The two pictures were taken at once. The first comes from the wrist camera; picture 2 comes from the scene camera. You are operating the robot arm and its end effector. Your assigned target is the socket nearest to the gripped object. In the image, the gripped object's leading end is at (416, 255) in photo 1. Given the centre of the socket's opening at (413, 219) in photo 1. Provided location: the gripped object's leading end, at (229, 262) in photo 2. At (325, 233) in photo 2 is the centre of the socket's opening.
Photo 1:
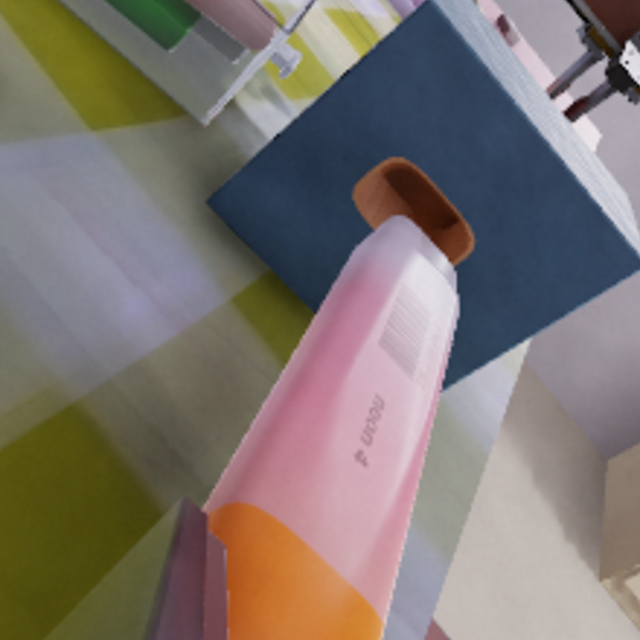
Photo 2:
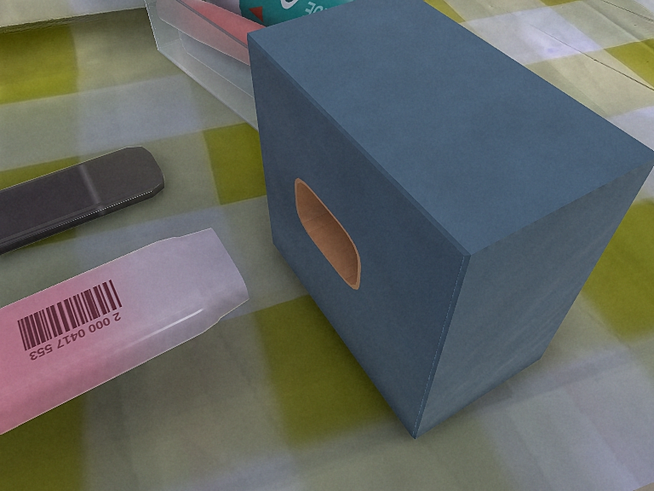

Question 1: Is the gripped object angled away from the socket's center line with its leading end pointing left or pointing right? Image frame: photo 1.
right
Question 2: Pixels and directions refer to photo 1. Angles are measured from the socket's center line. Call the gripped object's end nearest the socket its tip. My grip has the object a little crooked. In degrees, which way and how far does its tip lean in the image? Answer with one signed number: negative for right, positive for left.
-2°
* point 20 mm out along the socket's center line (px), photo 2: (259, 263)
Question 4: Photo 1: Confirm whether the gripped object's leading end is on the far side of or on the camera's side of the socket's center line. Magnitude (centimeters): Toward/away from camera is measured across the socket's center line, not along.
0.5 cm to the camera's side
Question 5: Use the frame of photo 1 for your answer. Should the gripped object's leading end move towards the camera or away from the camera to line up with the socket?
away
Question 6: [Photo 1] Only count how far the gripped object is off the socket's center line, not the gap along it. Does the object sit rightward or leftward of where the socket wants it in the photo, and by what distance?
Rightward, 4 mm
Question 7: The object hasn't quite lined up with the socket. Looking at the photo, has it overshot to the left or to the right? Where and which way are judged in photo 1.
It has overshot to the right.
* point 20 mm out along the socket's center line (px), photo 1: (401, 253)
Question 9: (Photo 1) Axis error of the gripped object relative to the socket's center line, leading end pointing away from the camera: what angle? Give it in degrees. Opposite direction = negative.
-1
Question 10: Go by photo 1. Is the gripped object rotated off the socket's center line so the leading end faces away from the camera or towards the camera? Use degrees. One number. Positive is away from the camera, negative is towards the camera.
-1
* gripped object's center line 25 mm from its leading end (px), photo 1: (393, 314)
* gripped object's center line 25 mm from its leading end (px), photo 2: (130, 308)
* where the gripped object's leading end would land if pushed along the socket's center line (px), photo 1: (432, 207)
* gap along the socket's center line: 2.8 cm
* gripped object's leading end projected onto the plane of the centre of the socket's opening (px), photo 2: (326, 219)
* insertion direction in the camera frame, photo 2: [0.85, -0.40, 0.33]
